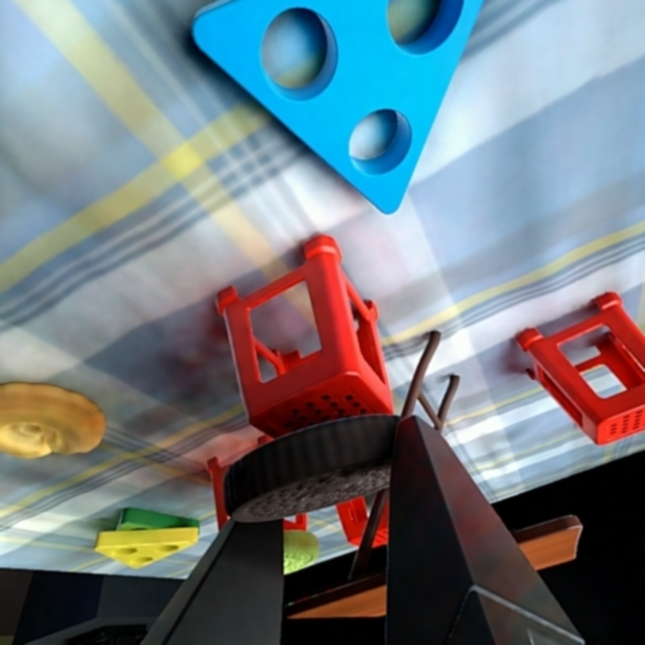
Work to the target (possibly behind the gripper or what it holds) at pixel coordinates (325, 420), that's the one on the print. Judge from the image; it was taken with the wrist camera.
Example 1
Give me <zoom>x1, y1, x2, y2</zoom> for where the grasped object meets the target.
<zoom>120, 270, 460, 610</zoom>
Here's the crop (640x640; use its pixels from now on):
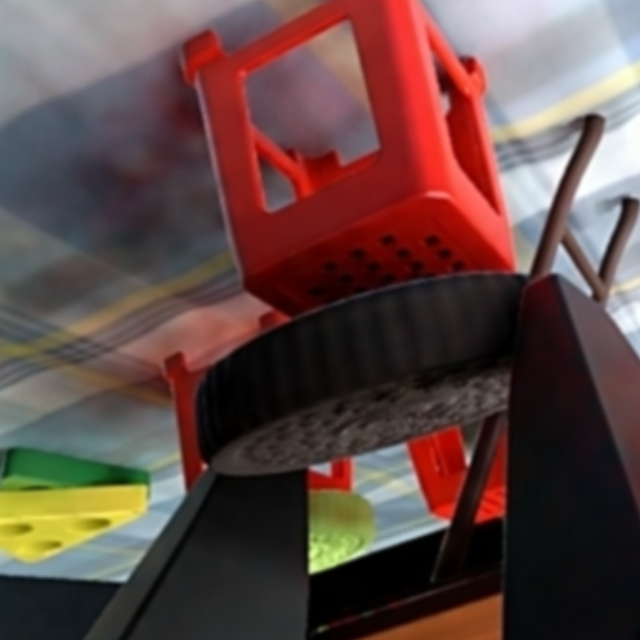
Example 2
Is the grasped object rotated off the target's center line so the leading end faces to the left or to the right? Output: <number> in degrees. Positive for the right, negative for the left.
-3
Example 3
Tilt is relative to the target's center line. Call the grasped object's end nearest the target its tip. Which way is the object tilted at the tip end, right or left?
Left
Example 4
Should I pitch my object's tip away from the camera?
Yes.
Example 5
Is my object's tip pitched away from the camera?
No.
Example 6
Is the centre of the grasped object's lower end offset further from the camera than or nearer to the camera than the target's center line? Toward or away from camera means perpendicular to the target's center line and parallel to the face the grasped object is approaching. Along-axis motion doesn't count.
Further
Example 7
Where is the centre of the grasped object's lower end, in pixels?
x=382, y=346
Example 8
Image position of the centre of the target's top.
x=388, y=282
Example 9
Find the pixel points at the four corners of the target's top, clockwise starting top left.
x=225, y=285, x=444, y=183, x=528, y=280, x=346, y=356
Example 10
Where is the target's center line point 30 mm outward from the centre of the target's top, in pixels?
x=446, y=557
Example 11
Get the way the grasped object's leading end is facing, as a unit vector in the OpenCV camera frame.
[-0.25, -0.80, 0.54]
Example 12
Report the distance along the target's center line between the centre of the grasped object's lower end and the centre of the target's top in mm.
6.8 mm
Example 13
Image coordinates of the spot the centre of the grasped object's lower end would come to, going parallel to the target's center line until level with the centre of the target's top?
x=372, y=296
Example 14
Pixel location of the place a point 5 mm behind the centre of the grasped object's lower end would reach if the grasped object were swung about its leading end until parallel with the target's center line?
x=390, y=387
